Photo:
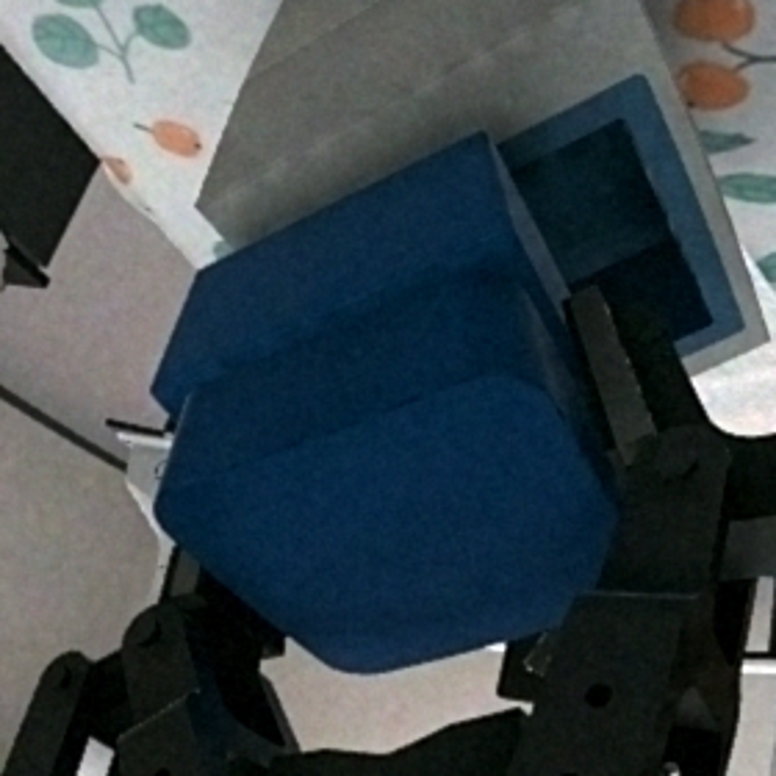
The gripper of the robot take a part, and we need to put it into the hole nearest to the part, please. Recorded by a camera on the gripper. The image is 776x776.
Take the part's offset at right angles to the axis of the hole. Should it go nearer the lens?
No

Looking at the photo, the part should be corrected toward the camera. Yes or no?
No

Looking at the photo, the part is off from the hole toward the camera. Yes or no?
Yes

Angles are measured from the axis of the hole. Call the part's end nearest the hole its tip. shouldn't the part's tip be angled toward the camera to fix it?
yes

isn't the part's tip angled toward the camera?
no

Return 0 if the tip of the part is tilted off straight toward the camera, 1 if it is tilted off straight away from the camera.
1

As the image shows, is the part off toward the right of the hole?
No

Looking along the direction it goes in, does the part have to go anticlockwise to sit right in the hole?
Yes
